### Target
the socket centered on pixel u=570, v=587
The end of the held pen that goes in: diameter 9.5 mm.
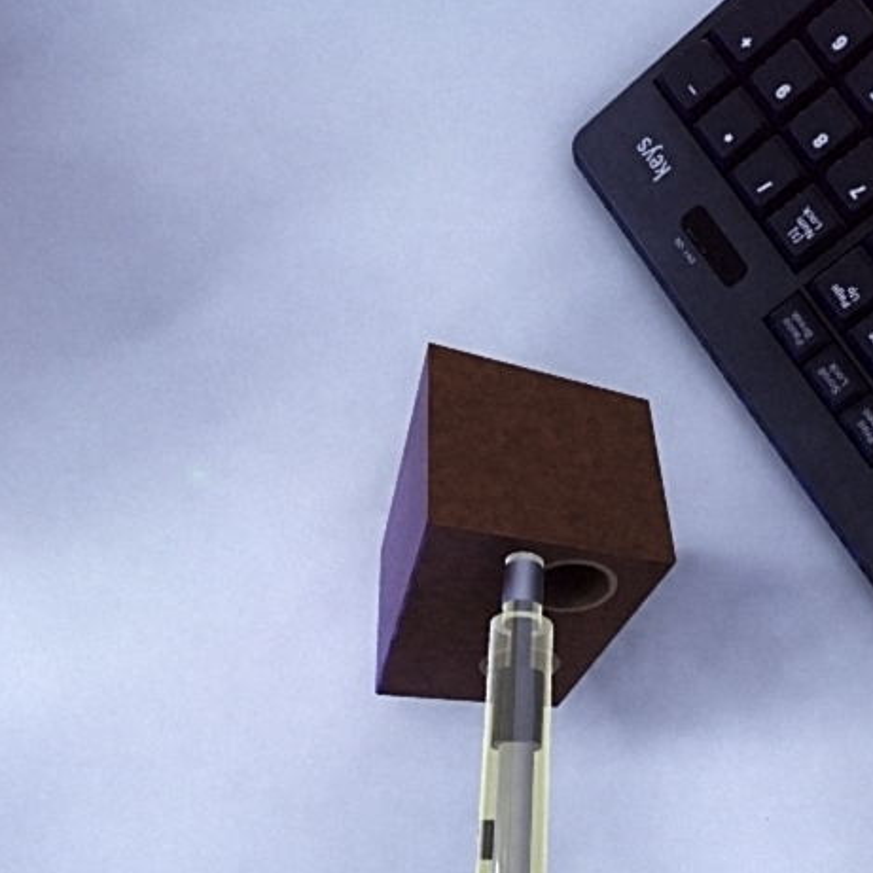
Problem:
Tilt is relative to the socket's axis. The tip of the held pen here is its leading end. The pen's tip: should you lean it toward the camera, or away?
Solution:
away

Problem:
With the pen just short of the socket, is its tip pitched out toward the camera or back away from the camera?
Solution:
Out toward the camera

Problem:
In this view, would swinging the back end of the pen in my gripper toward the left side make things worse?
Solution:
Yes

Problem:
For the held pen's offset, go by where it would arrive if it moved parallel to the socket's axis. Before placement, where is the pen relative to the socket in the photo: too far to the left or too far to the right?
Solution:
It's too far to the left.

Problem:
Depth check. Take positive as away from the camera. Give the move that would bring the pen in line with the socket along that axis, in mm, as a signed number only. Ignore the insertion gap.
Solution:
+11

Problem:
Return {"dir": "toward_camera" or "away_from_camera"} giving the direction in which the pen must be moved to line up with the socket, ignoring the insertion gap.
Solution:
{"dir": "away_from_camera"}
